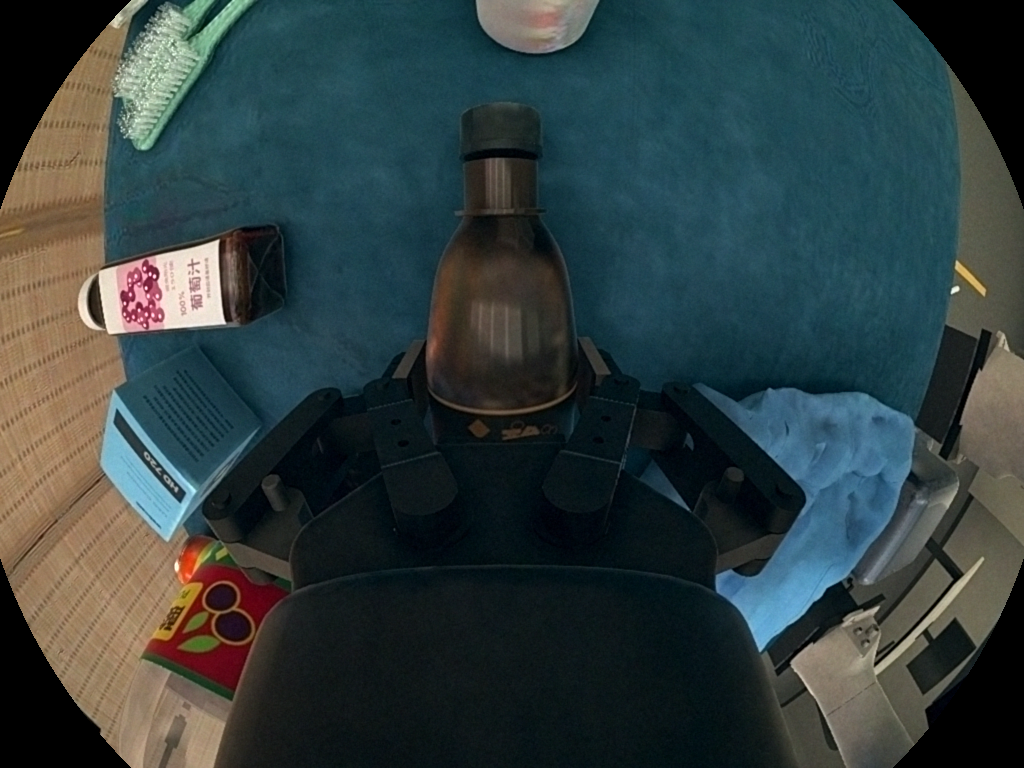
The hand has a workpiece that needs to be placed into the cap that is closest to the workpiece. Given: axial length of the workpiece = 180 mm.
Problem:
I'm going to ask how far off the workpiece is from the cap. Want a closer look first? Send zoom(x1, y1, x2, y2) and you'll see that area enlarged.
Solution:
zoom(360, 10, 720, 370)
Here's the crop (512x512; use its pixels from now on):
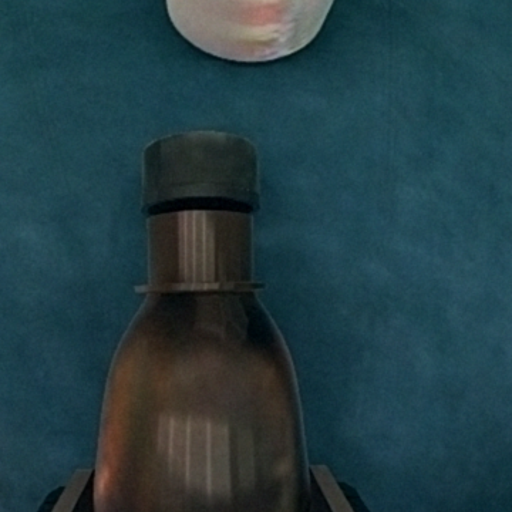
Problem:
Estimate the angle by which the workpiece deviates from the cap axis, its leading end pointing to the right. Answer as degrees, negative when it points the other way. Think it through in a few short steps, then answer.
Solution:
Leading end at [199, 217]
50 mm back along its center line: [202, 413]
If it were straight, that would be at [202, 416]
The difference has a component of 0.7 px to the left
At about 3.95 px/mm, that's 0.7 / 3.95 = 0.2 mm
Its back end leans asin(0.2 / 50) = 0° that way
Answer: 0
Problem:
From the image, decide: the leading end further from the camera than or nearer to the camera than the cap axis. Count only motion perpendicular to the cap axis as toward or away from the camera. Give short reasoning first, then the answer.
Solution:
Leading end at [199, 217], cap at [200, 209]
Gap along the axis ≈ 4.9 mm
Pushed straight in, it lands at [199, 198]
Its miss has a component of 10.6 px nearer to the camera
Scale that way ≈ 0.82 px/mm
Offset = 10.6 / 0.82 = 12.9 mm
Answer: nearer
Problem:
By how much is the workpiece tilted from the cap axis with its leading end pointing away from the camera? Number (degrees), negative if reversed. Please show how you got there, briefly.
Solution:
Leading end at [199, 217]
50 mm back along its center line: [202, 413]
If it were straight, that would be at [202, 416]
The difference has a component of 2.1 px further from the camera
At about 0.69 px/mm, that's 2.1 / 0.69 = 3.0 mm
Its back end leans asin(3.0 / 50) = 3° that way, so its leading end points nearer to the camera
Answer: -3
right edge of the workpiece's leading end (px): [252, 217]
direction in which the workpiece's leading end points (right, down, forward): [-0.01, -0.90, -0.44]
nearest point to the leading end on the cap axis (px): [200, 226]
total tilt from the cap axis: 3°
